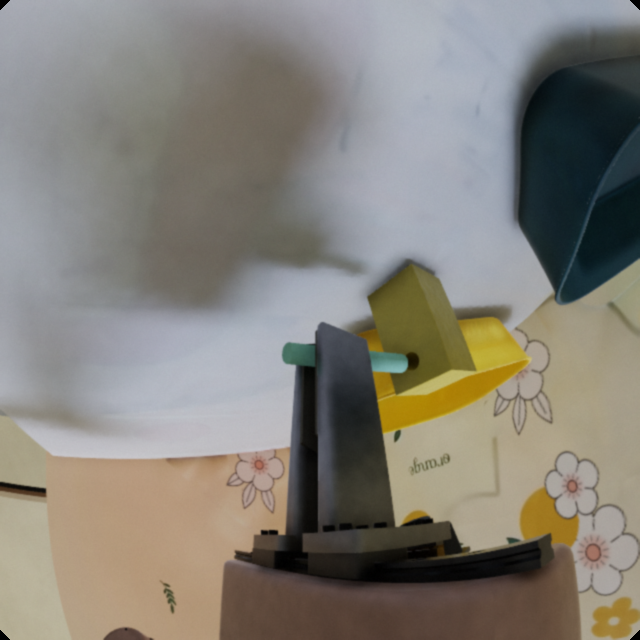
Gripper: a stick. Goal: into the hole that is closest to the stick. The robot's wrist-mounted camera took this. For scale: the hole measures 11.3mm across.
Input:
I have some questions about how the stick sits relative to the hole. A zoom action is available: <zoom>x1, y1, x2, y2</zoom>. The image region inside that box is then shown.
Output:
<zoom>350, 300, 450, 400</zoom>
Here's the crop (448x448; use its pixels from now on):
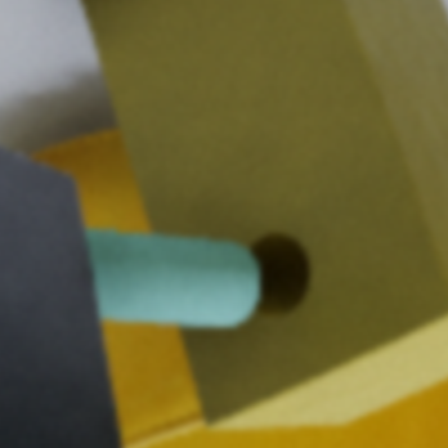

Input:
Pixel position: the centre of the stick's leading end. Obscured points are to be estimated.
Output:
(229, 284)

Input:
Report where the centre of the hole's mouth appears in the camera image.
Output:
(274, 274)

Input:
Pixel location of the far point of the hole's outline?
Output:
(240, 271)

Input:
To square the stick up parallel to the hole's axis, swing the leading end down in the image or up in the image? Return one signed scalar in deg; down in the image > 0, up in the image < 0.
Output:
1

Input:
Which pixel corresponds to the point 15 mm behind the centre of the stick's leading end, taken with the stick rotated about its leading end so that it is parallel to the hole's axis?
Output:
(155, 277)

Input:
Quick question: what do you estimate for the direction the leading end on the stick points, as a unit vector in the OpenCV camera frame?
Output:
[0.82, 0.15, 0.56]

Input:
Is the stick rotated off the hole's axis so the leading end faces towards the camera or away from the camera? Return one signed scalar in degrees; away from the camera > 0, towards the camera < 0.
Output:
-4

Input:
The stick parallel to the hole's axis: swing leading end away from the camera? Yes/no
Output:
yes

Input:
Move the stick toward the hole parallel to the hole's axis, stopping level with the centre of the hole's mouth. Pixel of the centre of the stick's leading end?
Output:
(285, 290)

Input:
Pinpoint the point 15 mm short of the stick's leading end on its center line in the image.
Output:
(148, 278)
